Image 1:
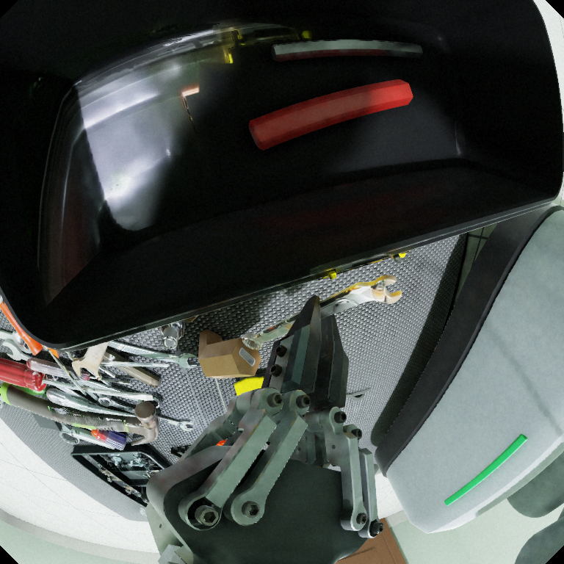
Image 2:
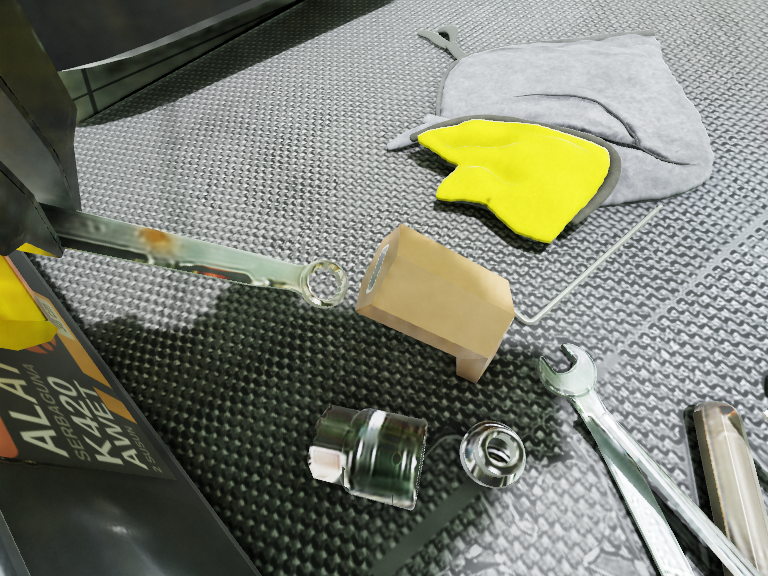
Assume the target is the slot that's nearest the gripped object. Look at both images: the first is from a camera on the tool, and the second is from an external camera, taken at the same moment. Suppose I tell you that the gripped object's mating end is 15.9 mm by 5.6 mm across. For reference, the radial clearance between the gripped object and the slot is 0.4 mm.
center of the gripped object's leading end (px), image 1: (247,343)
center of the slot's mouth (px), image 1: (247,357)
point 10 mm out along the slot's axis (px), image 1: (256,355)
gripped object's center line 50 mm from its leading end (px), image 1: (287,327)
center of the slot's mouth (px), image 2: (377,268)
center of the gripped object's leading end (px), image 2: (346,289)
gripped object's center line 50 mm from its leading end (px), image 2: (181,249)
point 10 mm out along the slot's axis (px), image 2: (350,255)
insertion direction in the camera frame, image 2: [0.87, 0.42, 0.26]
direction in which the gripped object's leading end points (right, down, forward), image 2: [0.88, 0.23, 0.42]
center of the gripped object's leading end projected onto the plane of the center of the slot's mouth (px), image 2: (362,297)
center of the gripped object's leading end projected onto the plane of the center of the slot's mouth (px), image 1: (241,344)
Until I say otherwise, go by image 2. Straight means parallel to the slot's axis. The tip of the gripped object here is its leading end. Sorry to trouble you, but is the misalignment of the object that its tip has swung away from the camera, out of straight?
Yes
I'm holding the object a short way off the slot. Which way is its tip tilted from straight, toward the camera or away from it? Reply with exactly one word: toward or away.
away
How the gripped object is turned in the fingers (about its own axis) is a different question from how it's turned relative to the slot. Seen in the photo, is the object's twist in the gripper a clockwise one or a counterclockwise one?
It's a clockwise twist.
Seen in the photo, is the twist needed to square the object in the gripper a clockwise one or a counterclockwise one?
It's a counterclockwise twist.
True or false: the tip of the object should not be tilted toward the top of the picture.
True
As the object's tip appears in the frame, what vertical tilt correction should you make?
Tip tilted down
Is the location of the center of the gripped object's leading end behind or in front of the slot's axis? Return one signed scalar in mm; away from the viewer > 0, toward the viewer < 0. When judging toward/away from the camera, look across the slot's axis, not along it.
1.5
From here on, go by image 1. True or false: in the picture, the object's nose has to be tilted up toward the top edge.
True
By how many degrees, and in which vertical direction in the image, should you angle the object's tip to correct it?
5° up
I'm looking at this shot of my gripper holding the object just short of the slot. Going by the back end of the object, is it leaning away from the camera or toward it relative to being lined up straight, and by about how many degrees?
Toward the camera, 13°
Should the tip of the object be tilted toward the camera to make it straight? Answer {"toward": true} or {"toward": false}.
{"toward": true}
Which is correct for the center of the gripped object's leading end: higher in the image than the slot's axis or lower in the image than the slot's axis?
higher
